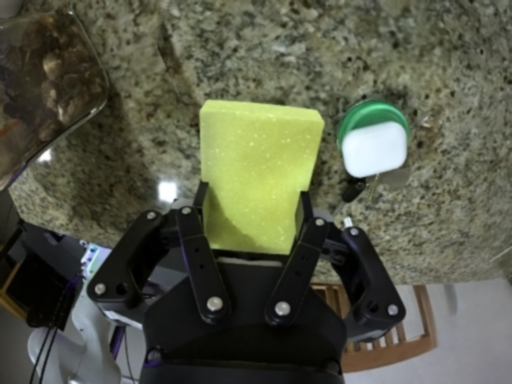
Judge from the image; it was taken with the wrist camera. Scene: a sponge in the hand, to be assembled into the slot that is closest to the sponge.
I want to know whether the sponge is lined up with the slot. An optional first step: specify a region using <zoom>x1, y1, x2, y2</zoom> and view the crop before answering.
<zoom>120, 40, 420, 340</zoom>
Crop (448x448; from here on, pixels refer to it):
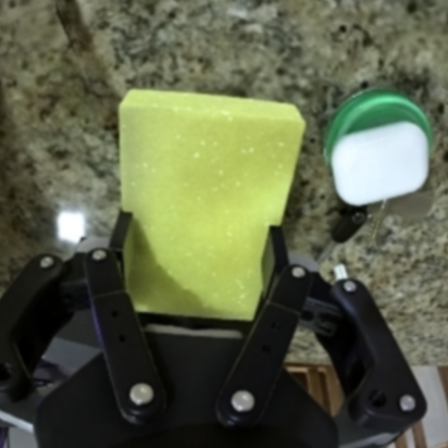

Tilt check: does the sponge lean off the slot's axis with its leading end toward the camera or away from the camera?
away

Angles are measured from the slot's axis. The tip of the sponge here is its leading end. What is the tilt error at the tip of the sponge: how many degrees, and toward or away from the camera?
2° away from the camera

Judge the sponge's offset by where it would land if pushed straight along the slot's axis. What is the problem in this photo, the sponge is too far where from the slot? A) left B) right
B

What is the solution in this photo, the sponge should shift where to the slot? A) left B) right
A

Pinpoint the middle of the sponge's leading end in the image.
(192, 303)

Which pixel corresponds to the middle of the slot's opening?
(158, 331)

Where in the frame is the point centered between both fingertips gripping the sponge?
(200, 215)

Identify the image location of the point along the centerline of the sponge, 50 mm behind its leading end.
(199, 234)

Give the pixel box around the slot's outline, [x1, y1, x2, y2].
[98, 303, 214, 358]

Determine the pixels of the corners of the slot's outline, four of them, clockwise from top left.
(106, 303), (214, 326), (213, 358), (98, 334)

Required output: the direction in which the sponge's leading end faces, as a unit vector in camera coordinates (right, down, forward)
[-0.09, 0.78, 0.62]

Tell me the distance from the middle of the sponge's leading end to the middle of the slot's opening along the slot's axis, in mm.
37 mm

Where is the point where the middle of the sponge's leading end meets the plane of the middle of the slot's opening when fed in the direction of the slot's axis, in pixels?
(178, 339)
